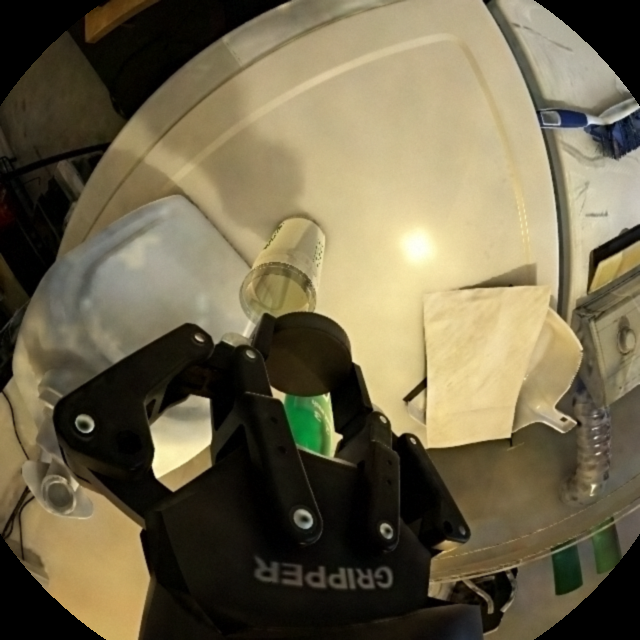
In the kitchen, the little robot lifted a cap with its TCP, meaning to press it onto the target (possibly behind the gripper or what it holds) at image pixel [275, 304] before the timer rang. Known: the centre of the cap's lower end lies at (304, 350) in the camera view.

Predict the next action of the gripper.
Tilt the cap's back end 2.1 degrees left and 5.2 degrees to the far side, pivoting on its leading end. Move the cap 0.022 m left and 0.012 m to the near side. Then slide it straight on.
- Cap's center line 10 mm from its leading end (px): (303, 362)
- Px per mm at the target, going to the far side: 1.4
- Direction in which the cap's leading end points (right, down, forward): [0.01, -0.55, 0.83]
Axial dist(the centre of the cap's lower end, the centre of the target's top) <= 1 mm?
No
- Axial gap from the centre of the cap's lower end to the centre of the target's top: 0.019 m
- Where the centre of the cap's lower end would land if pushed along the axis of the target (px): (308, 328)
